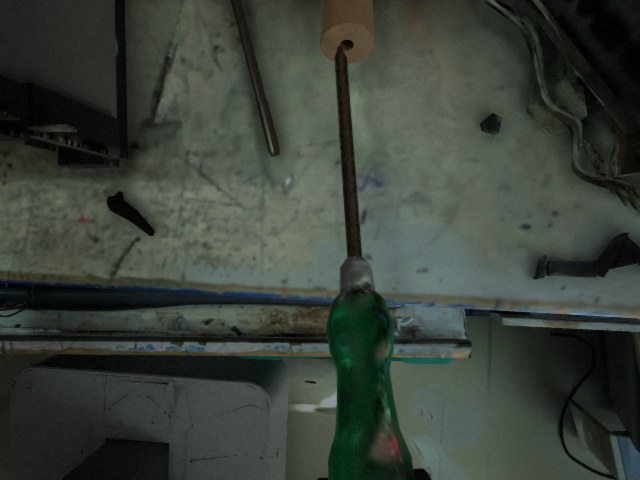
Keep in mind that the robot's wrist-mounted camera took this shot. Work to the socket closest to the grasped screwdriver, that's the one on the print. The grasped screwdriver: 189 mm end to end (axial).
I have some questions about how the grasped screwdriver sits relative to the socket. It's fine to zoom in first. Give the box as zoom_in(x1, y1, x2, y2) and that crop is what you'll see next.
zoom_in(260, 0, 390, 130)
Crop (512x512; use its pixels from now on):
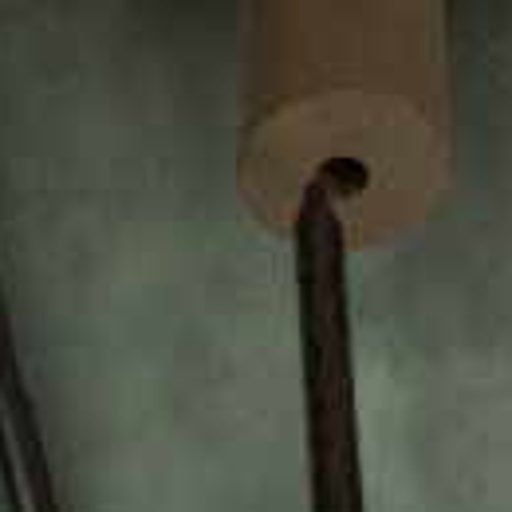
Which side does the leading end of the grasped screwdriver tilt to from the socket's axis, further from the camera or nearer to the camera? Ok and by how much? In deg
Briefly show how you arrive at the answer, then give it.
If it were straight, the grasped screwdriver would be seen about 47° from end-on
It's seen about 46° from end-on
Its tail end leans 47 - 46 = 1° nearer to the camera, so its leading end points further from the camera
Answer: 1° further
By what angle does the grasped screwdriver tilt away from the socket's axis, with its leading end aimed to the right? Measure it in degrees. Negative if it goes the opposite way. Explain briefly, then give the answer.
Leading end at (314, 185)
30 mm back along its center line: (332, 430)
If it were straight, that would be at (313, 433)
The difference has a component of 18.5 px to the right
At about 10.54 px/mm, that's 18.5 / 10.54 = 1.8 mm
Its tail end leans asin(1.8 / 30) = 3° that way, so its leading end points to the left
Answer: -3
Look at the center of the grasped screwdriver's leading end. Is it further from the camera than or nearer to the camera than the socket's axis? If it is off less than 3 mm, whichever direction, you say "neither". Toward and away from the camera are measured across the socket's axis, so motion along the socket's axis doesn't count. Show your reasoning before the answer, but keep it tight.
Leading end at (314, 185), socket at (341, 178)
Gap along the axis ≈ 5.0 mm
Pushed straight in, it lands at (314, 146)
Its miss has a component of 31.9 px nearer to the camera
Scale that way ≈ 7.3 px/mm
Offset = 31.9 / 7.3 = 4.4 mm
Answer: nearer
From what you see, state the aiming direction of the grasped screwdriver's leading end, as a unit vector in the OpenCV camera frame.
[-0.04, -0.93, 0.38]
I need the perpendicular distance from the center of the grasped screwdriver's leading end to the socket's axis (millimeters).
5.2
